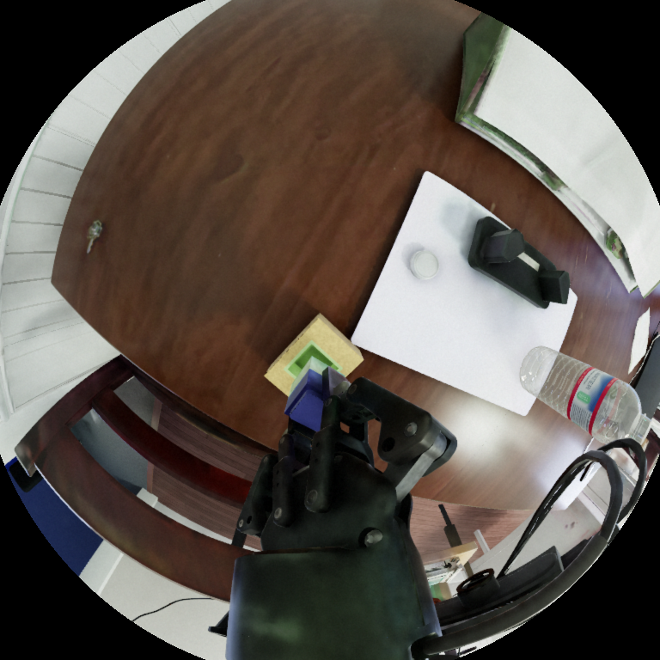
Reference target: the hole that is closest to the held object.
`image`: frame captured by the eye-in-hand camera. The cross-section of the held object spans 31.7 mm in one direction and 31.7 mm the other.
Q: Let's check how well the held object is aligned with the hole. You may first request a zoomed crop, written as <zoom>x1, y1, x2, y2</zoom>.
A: <zoom>250, 310, 380, 440</zoom>
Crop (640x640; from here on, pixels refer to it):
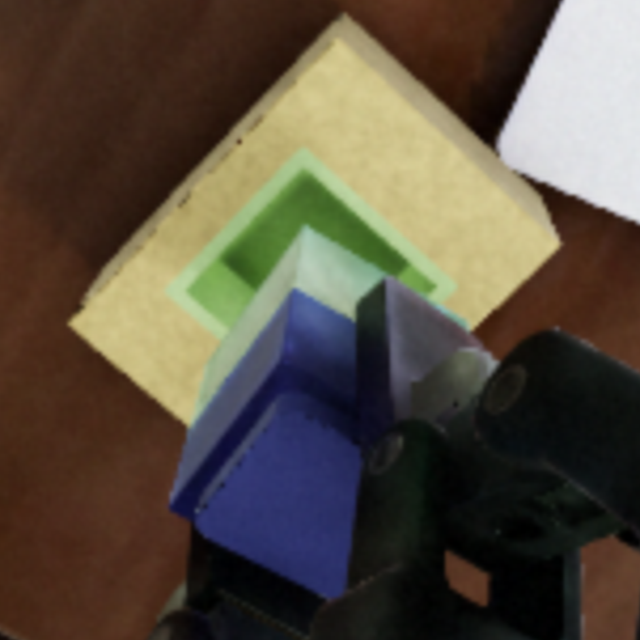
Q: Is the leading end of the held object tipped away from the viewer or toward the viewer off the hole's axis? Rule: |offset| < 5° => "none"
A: toward
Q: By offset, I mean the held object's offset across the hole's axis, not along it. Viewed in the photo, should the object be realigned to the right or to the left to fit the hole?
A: Left
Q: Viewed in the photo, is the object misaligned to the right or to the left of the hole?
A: Right
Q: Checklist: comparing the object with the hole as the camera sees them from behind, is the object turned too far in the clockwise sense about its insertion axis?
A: No
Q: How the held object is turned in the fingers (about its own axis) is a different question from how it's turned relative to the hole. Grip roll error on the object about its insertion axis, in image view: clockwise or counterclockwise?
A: counterclockwise
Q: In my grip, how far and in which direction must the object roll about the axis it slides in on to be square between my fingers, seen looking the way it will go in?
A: 9° clockwise
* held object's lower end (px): (335, 342)
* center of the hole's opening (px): (309, 289)
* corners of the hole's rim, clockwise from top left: (303, 166), (437, 286), (315, 403), (183, 291)
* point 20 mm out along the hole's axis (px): (302, 332)
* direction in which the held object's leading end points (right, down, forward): [0.01, -0.35, 0.94]
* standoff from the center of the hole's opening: 24 mm
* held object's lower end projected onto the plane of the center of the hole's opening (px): (341, 290)
